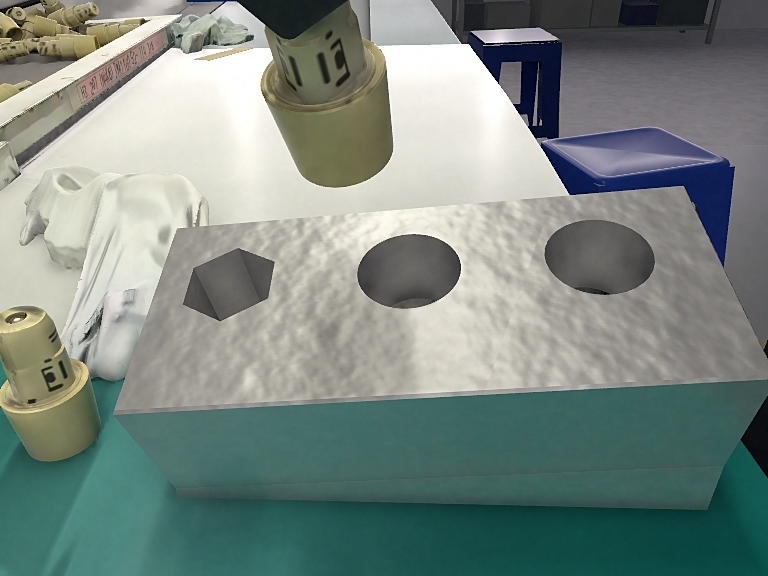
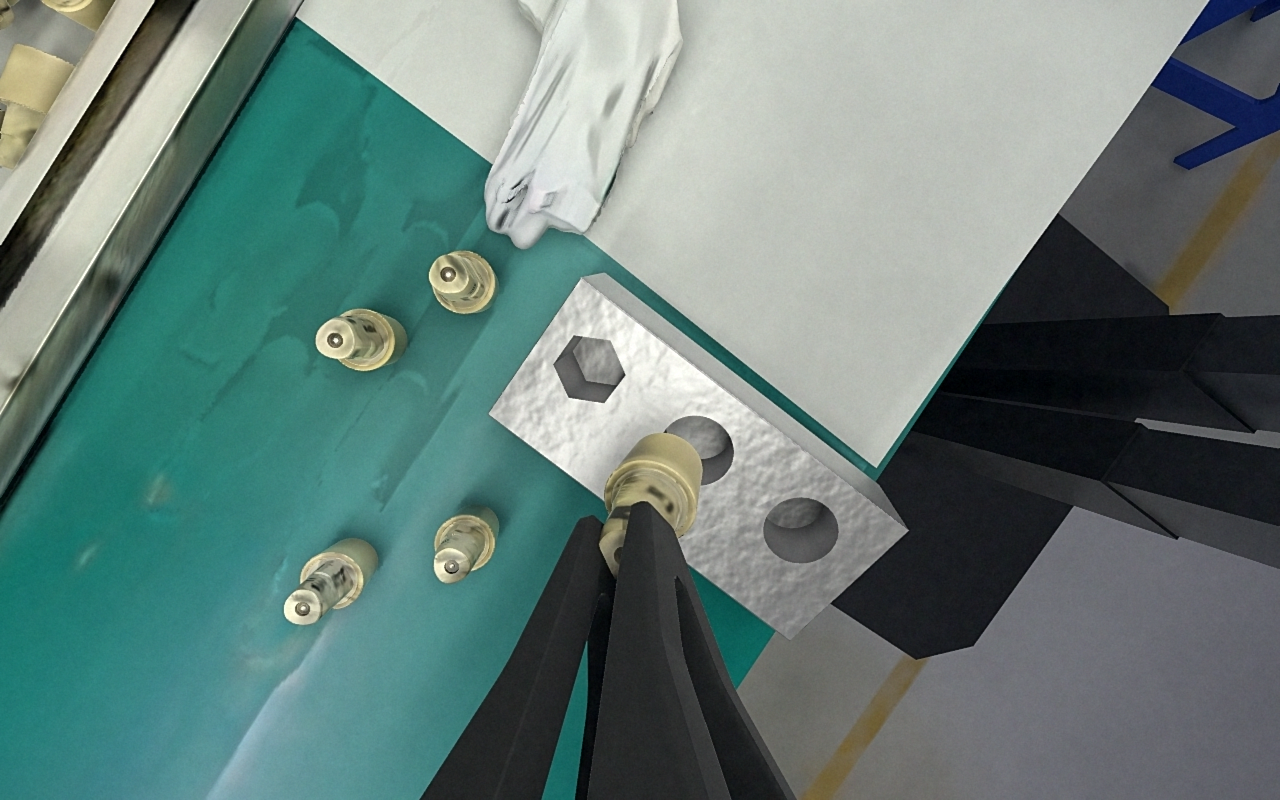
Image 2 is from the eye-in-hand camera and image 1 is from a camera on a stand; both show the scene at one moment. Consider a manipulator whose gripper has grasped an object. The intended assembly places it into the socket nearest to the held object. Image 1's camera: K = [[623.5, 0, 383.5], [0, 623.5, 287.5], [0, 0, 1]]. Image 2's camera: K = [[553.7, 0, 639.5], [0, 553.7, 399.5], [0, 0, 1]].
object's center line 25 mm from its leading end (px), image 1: (314, 43)

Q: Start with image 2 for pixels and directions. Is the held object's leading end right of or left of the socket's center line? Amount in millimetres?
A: left, 7.8 mm

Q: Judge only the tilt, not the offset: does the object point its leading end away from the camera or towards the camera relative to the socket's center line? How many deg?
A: towards, 6°

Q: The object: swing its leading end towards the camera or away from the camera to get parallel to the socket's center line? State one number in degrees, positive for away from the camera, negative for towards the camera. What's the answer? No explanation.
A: 6

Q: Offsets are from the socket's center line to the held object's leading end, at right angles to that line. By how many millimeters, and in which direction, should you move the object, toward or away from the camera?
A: 6.5 mm away from the camera

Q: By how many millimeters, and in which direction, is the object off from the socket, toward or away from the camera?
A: 6.5 mm toward the camera
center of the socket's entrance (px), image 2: (696, 451)
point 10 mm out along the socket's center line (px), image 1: (404, 238)
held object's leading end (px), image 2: (665, 466)
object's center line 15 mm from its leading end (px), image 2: (653, 494)
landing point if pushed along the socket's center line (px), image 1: (367, 265)
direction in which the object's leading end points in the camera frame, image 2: [0.24, -0.34, 0.91]
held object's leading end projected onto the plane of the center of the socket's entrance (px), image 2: (676, 428)
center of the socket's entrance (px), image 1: (408, 269)
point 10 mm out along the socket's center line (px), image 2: (694, 462)
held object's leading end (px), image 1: (344, 152)
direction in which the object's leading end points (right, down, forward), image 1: [0.15, 0.56, 0.82]

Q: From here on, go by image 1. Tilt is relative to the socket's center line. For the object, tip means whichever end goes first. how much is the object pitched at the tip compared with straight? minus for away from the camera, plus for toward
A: -7°
